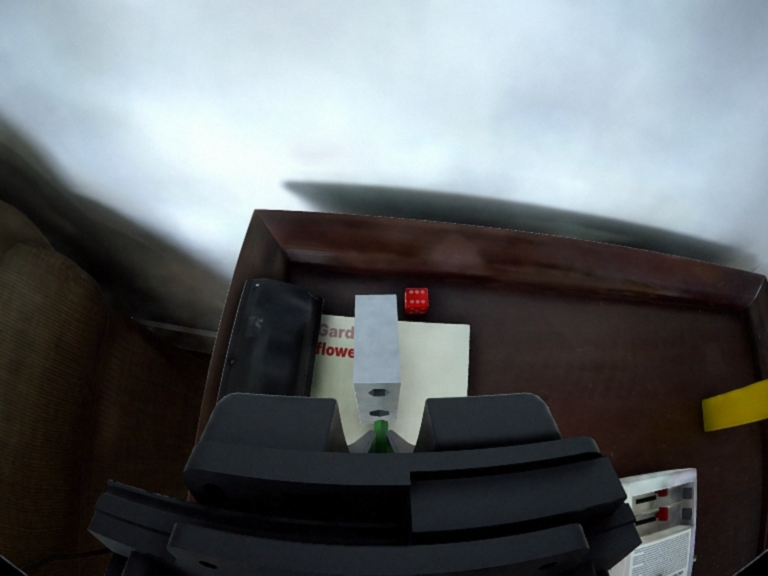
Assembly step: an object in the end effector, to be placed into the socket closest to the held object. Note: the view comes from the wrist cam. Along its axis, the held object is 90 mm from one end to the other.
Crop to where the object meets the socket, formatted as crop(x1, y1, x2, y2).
crop(340, 380, 440, 480)
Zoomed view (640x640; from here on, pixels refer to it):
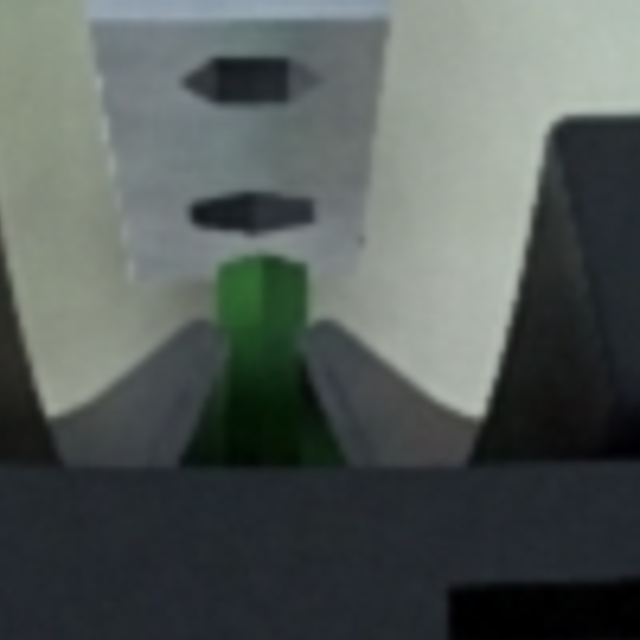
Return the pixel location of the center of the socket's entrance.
(253,213)
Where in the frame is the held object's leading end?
(262,275)
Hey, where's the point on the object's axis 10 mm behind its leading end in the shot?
(262,391)
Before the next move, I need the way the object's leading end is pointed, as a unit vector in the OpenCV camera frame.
[-0.01, -0.62, 0.78]
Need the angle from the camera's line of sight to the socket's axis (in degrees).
72
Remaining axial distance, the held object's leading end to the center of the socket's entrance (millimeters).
7 mm
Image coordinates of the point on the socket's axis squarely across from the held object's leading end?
(255,292)
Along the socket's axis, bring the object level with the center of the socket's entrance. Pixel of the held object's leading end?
(260,194)
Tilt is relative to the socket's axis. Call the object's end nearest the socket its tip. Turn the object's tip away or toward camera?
toward
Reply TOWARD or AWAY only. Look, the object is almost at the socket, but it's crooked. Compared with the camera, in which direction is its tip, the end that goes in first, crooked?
AWAY
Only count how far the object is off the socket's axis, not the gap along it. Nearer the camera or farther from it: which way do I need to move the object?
Farther from it.
